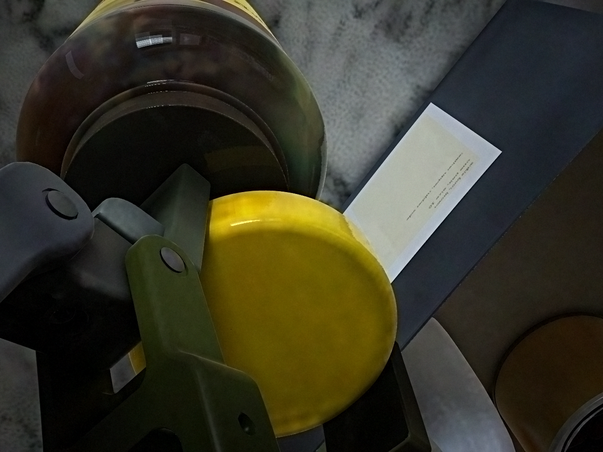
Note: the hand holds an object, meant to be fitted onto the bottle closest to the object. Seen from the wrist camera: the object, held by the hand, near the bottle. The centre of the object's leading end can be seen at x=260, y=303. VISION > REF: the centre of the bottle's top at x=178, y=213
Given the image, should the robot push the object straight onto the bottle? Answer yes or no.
No. Move the object 15.6 mm left and 21.4 mm to the near side. Then guide it straight on.
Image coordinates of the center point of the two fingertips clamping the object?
x=268, y=276
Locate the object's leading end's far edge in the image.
x=270, y=400
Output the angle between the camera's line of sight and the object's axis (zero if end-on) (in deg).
33
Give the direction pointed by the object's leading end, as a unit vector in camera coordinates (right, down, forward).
[-0.14, -0.44, 0.89]
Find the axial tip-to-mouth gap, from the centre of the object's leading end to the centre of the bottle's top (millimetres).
7.4
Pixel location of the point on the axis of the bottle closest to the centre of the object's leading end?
x=178, y=226
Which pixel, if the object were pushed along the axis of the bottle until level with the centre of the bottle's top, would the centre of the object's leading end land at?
x=256, y=287
